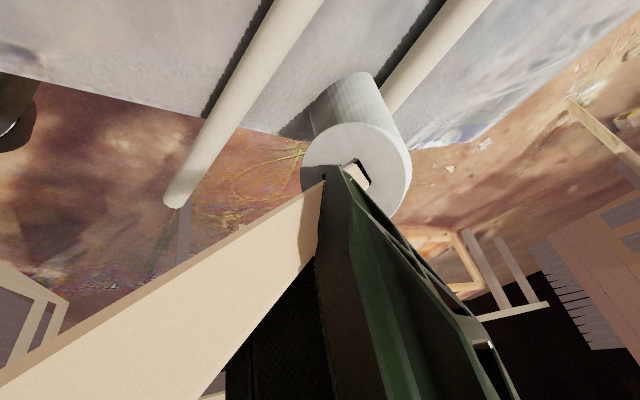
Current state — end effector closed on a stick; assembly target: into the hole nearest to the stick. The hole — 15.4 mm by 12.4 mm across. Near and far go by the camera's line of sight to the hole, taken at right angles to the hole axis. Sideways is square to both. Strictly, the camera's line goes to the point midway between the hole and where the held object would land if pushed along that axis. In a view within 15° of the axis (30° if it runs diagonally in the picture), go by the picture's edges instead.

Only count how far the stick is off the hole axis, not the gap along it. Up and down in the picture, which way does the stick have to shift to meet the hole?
Up
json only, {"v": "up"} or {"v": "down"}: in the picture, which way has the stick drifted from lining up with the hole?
{"v": "down"}
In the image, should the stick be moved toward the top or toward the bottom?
Top
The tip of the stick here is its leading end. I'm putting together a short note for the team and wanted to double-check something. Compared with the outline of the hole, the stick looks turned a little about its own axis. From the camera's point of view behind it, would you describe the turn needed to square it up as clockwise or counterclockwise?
Clockwise
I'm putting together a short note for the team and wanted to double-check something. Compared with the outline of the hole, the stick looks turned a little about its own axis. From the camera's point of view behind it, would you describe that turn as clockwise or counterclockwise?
Counterclockwise
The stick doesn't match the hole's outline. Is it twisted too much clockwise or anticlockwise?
anticlockwise
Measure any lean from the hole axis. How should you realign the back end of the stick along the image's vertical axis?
Tilt it up
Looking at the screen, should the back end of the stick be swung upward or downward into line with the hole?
upward
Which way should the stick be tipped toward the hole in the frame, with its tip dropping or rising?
dropping
